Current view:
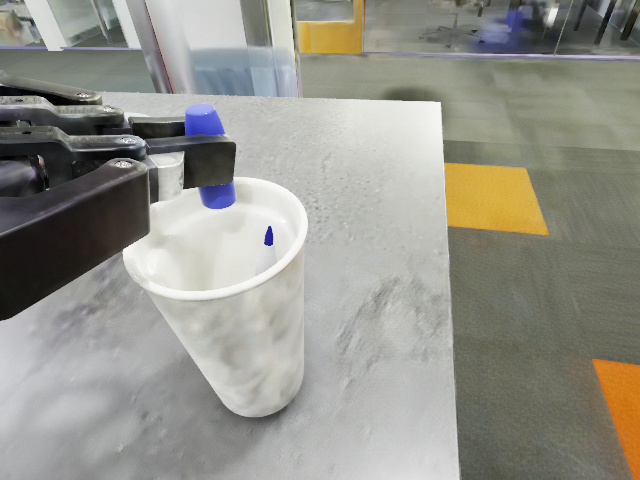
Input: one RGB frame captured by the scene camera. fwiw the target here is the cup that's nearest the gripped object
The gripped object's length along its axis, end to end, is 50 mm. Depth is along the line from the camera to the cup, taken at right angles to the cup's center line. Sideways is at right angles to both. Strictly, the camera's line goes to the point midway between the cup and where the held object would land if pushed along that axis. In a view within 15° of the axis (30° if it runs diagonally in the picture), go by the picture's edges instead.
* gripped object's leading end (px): (219, 199)
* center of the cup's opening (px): (217, 225)
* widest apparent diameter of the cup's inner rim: 175 px
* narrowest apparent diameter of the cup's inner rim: 105 px
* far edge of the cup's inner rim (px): (205, 182)
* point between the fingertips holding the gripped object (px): (220, 148)
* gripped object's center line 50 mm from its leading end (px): (200, 109)
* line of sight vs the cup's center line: 52 degrees
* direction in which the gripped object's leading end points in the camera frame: [-0.01, 0.72, 0.70]
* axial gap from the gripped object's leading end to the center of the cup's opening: 3.7 mm
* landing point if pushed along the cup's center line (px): (220, 205)
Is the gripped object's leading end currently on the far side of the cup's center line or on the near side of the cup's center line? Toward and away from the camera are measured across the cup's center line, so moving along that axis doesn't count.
far side
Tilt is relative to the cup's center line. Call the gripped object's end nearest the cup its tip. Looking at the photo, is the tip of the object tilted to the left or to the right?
To the left.
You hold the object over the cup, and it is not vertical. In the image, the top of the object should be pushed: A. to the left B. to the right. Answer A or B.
A
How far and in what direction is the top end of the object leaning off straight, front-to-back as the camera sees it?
3° toward the camera
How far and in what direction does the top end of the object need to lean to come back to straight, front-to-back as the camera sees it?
3° away from the camera
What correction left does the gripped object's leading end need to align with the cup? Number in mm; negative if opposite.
+4.7
